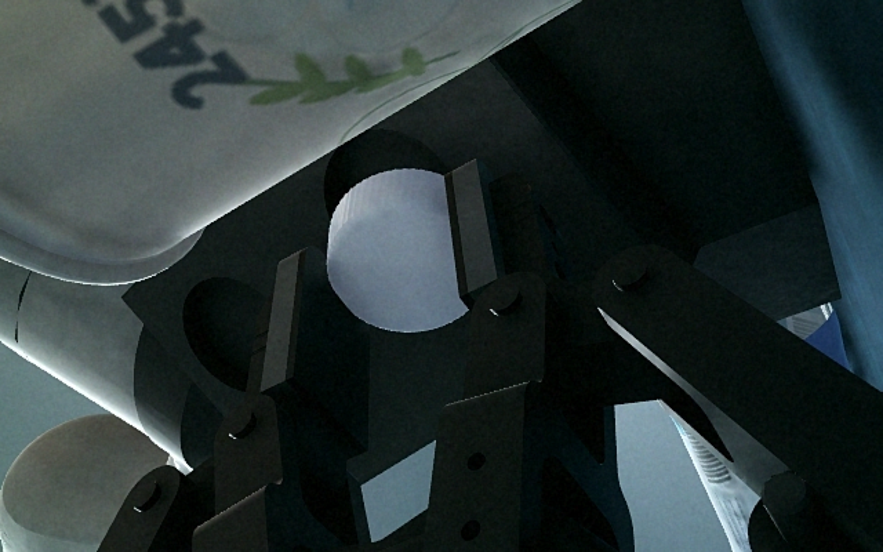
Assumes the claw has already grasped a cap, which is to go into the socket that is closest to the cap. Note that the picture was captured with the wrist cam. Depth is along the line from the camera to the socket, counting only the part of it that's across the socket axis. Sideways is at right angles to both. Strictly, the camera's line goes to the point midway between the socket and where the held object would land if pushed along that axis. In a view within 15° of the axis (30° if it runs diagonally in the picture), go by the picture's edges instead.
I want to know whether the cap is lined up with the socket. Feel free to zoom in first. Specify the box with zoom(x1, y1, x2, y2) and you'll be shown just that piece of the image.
zoom(170, 0, 570, 400)
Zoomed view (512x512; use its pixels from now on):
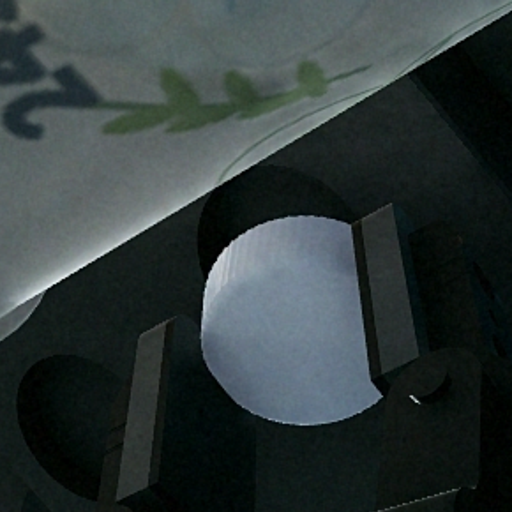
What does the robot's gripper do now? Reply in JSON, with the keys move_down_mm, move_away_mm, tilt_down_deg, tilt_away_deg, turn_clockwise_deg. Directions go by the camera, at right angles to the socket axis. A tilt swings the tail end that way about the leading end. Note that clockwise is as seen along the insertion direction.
{"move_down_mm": -7.9, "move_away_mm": 10.6, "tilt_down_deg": -24, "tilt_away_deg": 11, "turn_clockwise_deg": 0}
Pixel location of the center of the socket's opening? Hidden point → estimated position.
[282, 260]
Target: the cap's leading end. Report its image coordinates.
[306, 303]
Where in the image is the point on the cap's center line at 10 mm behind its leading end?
[305, 340]
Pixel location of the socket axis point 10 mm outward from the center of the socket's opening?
[255, 280]
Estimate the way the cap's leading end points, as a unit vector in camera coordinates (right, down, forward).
[-0.02, -0.59, 0.81]
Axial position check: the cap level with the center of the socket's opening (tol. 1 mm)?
No
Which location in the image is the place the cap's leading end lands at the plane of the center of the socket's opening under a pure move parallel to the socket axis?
[352, 263]
